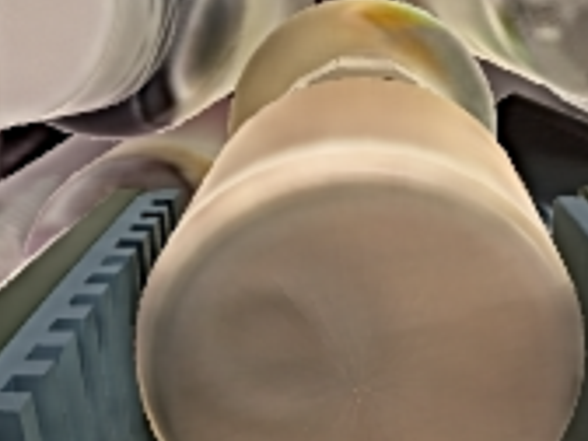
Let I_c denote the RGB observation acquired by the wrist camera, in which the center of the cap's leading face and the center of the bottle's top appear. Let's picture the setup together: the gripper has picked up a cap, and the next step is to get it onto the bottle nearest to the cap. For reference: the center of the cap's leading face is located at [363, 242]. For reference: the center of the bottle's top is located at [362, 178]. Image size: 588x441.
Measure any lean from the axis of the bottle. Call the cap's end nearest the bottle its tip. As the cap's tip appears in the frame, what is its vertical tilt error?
Tip tilted up
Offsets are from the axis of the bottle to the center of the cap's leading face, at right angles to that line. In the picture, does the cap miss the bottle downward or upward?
It misses downward in the picture.
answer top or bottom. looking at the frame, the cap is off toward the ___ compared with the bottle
bottom
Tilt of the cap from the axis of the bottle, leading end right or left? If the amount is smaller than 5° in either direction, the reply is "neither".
neither
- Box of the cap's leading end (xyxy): [198, 77, 528, 384]
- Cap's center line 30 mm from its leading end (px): [365, 372]
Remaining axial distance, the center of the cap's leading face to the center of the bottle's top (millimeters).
Unclear from nearly end-on: probably 17 to 30 mm. A side view would settle it.
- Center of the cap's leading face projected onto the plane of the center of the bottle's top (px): [362, 191]
